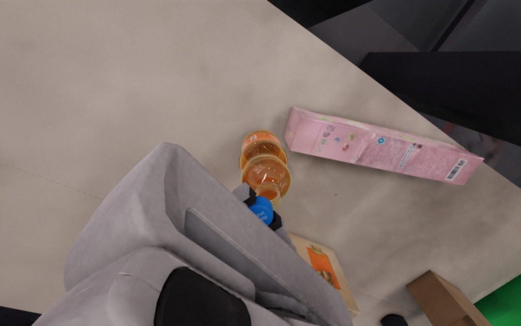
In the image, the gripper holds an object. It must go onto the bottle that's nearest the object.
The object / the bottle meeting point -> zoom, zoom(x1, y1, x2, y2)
zoom(200, 150, 300, 250)
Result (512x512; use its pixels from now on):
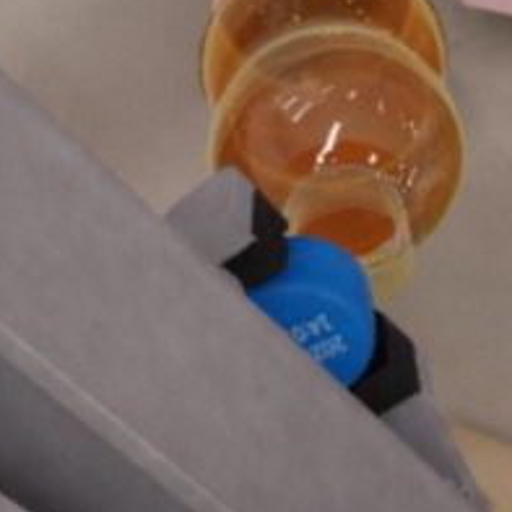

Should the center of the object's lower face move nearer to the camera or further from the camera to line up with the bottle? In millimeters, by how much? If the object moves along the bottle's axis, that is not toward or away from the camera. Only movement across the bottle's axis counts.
4.6 mm further

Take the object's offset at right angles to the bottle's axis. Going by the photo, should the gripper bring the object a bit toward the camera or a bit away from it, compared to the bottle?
A bit away from the camera, 4.6 mm.

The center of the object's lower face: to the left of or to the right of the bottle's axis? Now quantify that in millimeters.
11.2 mm left

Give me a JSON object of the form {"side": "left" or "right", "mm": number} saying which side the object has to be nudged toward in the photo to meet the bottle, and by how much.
{"side": "right", "mm": 11.2}

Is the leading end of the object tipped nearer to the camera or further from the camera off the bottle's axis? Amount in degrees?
0°
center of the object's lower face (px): [295, 296]
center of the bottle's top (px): [348, 243]
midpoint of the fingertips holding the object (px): [300, 276]
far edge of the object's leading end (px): [302, 355]
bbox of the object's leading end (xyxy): [219, 234, 370, 355]
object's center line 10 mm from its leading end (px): [296, 332]
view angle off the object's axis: 38°
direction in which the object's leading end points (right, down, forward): [-0.03, -0.44, 0.90]
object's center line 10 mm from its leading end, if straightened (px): [297, 332]
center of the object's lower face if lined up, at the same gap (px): [357, 310]
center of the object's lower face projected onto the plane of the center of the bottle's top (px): [291, 230]
